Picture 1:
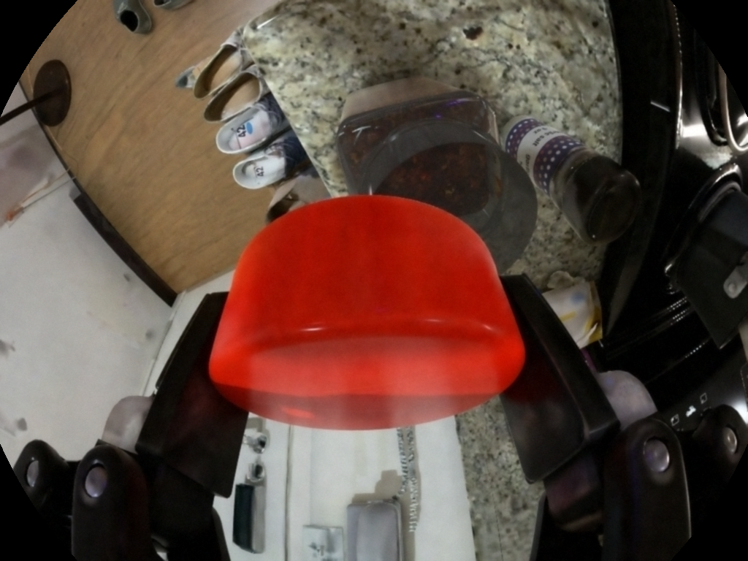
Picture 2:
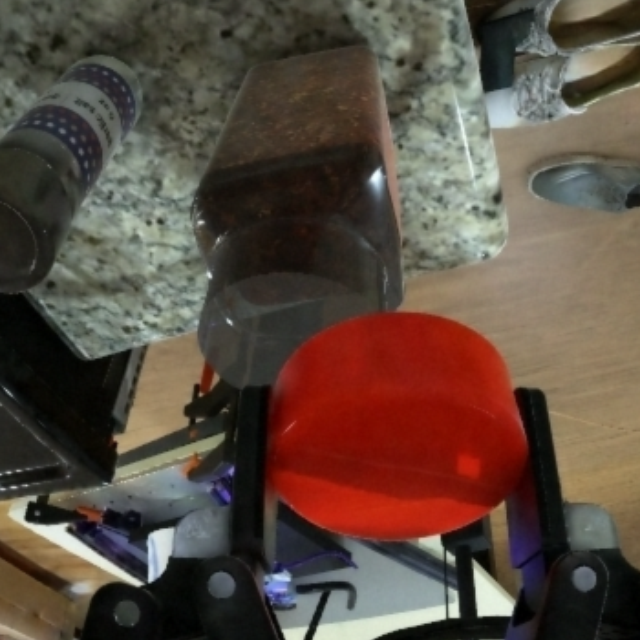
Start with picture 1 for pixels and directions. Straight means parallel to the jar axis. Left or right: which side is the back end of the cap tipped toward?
Left
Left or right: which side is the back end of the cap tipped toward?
Left
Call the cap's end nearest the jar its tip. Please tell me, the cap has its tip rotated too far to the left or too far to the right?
Too far to the right.
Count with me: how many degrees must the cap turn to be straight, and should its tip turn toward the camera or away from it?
5 degrees, away from the camera.
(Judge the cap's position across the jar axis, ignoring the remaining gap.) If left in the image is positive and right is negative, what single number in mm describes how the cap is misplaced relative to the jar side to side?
+25.2 mm
